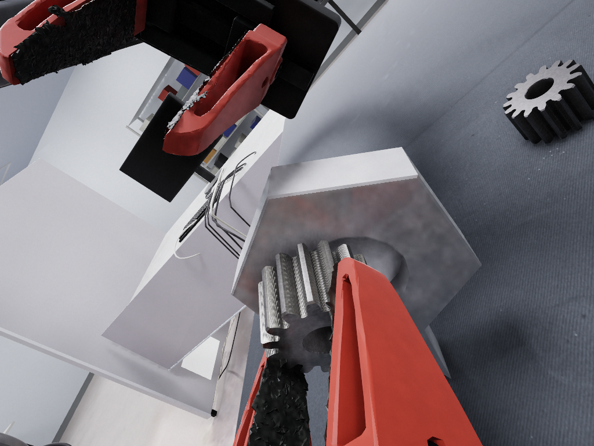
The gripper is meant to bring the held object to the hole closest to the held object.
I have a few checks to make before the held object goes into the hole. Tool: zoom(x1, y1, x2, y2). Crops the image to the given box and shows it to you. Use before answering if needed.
zoom(190, 150, 480, 440)
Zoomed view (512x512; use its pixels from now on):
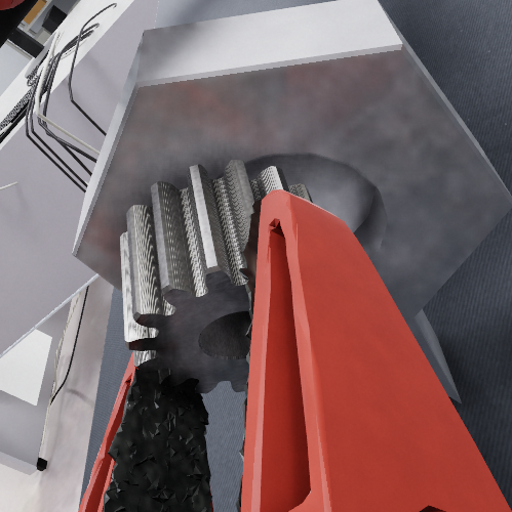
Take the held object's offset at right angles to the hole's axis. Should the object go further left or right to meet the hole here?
right
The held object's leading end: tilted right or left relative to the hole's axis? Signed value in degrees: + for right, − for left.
-7
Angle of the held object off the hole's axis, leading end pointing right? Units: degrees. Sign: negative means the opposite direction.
-7
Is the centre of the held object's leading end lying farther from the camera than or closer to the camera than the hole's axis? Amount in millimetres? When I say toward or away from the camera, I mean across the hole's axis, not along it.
closer, 6 mm
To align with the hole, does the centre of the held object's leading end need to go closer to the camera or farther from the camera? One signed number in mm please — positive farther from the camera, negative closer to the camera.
6
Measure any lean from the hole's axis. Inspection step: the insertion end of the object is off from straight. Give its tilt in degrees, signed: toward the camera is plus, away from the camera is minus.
6°
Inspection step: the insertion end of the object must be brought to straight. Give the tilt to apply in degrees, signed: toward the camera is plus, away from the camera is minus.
-6°
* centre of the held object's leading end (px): (218,230)
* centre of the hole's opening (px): (285,231)
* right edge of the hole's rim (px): (387,222)
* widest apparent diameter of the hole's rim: 201 px
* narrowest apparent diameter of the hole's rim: 143 px
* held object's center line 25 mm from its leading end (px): (240,334)
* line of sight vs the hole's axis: 45°
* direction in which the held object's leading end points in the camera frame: [-0.12, -0.63, 0.77]
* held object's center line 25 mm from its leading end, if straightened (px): (222,327)
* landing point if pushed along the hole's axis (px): (218,218)
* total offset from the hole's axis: 16 mm
